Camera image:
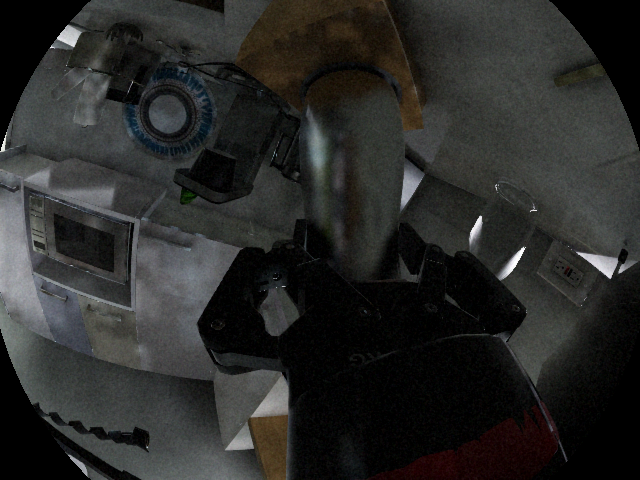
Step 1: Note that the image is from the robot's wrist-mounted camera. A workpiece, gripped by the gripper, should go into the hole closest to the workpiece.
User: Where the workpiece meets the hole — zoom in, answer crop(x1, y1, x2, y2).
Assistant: crop(200, 20, 560, 380)
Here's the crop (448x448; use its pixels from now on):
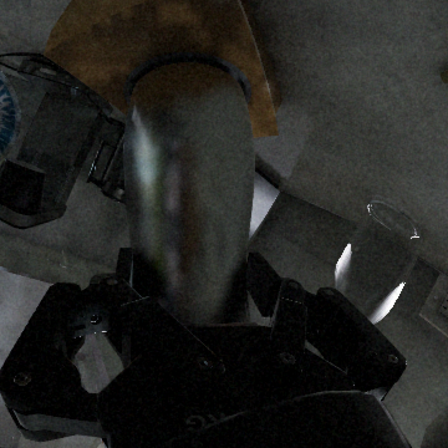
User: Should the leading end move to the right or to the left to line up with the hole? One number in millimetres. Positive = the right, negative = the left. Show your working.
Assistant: Leading end at [188, 96], hole at [187, 95]
Gap along the axis ≈ 5.7 mm
Pushed straight in, it lands at [187, 90]
Its miss has a component of 0.4 px to the right
Scale that way ≈ 1.36 px/mm
Offset = 0.4 / 1.36 = 0.3 mm
=> -0.3
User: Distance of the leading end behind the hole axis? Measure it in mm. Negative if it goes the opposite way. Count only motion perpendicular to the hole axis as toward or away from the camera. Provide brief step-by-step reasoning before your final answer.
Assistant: Leading end at [188, 96], hole at [187, 95]
Gap along the axis ≈ 5.7 mm
Pushed straight in, it lands at [187, 90]
Its miss has a component of 5.1 px toward the viewer
Scale that way ≈ 0.78 px/mm
Offset = 5.1 / 0.78 = 6.5 mm
=> -6.5
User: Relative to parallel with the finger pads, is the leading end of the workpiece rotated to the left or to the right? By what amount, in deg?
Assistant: 1 degree right
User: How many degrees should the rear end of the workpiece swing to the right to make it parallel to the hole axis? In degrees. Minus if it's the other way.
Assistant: 0
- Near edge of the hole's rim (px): [186, 56]
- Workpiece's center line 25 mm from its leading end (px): [188, 124]
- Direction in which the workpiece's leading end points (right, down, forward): [0.03, -1.00, 0.02]
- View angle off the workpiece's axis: 53 degrees
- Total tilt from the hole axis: 0 degrees
